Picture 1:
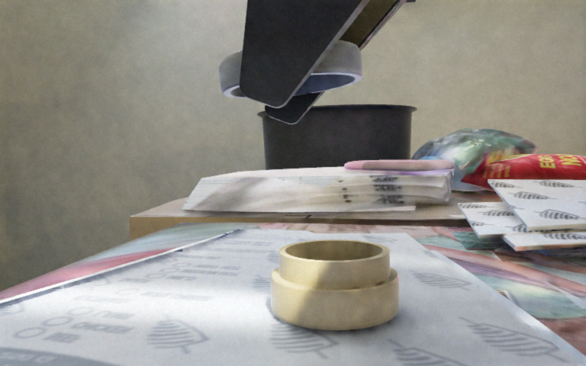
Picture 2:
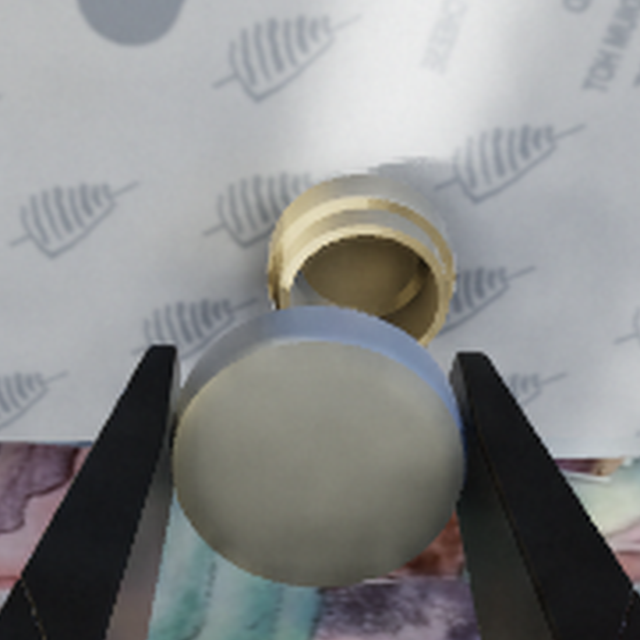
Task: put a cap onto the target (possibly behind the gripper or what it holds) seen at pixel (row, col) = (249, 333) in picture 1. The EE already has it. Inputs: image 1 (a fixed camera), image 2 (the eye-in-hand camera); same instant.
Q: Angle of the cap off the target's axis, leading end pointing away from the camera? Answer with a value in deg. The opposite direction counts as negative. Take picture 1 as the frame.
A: 0
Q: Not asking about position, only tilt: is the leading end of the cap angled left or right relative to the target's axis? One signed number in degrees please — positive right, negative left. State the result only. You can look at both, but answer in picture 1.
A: 5
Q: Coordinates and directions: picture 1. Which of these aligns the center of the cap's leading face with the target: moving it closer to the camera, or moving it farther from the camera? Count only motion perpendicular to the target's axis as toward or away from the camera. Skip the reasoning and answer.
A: Farther
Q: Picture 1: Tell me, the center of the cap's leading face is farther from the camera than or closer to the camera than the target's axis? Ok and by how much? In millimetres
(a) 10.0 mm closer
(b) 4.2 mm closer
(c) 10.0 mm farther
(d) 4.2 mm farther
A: a
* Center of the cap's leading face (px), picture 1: (292, 87)
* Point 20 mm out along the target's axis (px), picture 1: (332, 184)
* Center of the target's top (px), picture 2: (364, 300)
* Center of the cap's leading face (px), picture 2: (316, 430)
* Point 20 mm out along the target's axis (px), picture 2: (371, 366)
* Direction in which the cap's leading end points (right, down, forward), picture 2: [0.03, -0.29, 0.96]
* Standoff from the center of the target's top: 48.0 mm
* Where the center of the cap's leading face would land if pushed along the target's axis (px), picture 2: (314, 251)
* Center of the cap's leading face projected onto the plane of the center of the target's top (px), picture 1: (296, 257)
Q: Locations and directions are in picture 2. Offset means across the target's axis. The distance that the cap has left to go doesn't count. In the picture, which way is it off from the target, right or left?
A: left
